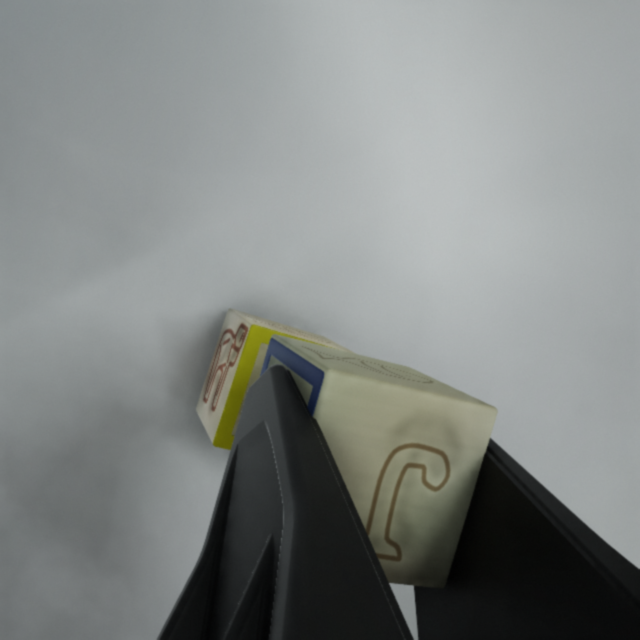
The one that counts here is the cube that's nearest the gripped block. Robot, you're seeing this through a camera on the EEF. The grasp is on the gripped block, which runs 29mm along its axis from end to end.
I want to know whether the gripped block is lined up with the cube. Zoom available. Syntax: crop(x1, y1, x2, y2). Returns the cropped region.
crop(130, 150, 490, 510)
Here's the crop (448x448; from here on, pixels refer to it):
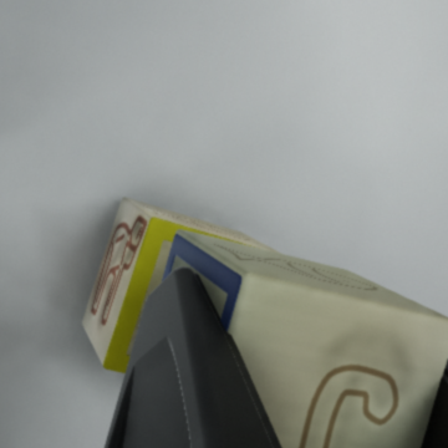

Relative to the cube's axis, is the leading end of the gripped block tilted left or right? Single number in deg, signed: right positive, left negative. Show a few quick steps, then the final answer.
Leading end at (239, 343)
20 mm back along its center line: (292, 390)
If it were straight, that would be at (290, 390)
The difference has a component of 2.4 px right
At about 7.45 px/mm, that's 2.4 / 7.45 = 0.3 mm
Its tail end leans asin(0.3 / 20) = 1° that way, so its leading end points left
So: -1

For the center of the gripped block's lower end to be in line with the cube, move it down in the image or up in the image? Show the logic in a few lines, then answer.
Leading end at (239, 343), cube at (200, 312)
Gap along the axis ≈ 31.6 mm
Pushed straight on, it lands at (184, 292)
Its miss has a component of 21.5 px up in the image
Scale that way ≈ 5.22 px/mm
Offset = 21.5 / 5.22 = 4.1 mm
So: Down

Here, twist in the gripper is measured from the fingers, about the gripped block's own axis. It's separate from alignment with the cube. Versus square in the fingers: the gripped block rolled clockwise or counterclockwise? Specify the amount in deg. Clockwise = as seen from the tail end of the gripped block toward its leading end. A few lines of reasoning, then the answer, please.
Across its leading end, its midline runs from (212, 435) to (266, 249)
Square in the fingers, that would run from (213, 435) to (265, 249)
So it's rolled about 0°
So: 0°

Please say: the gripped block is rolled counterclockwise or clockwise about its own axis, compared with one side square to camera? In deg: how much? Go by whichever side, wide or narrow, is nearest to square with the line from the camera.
Counterclockwise, 28°

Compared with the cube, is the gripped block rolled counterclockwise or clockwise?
Counterclockwise

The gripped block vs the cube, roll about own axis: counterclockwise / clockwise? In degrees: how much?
Counterclockwise, 2°

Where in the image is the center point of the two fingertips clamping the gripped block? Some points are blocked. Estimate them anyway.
(269, 302)

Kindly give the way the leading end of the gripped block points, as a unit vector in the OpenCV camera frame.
[-0.33, -0.15, 0.93]

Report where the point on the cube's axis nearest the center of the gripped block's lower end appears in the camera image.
(258, 367)
